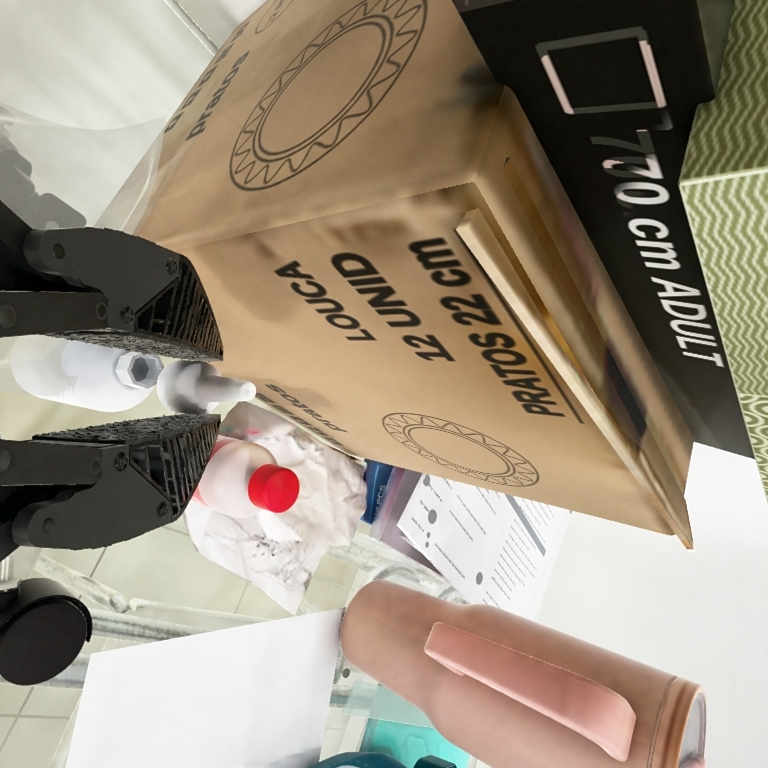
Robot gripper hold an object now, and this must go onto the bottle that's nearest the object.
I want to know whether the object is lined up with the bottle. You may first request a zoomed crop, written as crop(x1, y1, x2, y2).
crop(80, 260, 290, 470)
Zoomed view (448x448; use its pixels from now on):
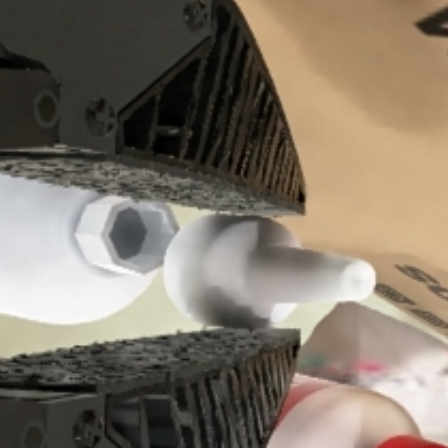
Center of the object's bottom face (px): (215, 269)
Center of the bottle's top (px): (142, 234)
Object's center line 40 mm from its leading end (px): (352, 279)
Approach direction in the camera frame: [-0.74, -0.05, 0.67]
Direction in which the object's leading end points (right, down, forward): [-0.76, -0.03, 0.65]
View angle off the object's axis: 29°
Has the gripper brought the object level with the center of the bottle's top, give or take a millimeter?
No
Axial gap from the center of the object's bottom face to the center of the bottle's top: 0.0220 m
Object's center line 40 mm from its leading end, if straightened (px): (346, 284)
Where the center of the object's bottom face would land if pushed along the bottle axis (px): (157, 263)
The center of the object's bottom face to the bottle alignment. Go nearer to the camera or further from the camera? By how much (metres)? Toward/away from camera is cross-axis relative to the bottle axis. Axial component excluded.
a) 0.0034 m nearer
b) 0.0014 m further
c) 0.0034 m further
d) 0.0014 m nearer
a
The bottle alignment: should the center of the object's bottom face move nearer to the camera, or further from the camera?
Nearer
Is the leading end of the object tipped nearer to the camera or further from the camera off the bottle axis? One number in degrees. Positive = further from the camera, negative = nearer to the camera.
-1
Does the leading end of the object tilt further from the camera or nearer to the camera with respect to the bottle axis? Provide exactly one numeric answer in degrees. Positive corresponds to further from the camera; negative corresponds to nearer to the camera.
-1
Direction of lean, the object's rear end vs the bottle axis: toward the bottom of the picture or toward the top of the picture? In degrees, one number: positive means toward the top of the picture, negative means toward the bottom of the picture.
1
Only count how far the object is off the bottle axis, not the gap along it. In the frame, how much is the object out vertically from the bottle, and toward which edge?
5.0 mm, toward the bottom edge
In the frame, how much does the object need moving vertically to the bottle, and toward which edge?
5.0 mm, toward the top edge
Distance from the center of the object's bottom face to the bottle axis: 0.0061 m
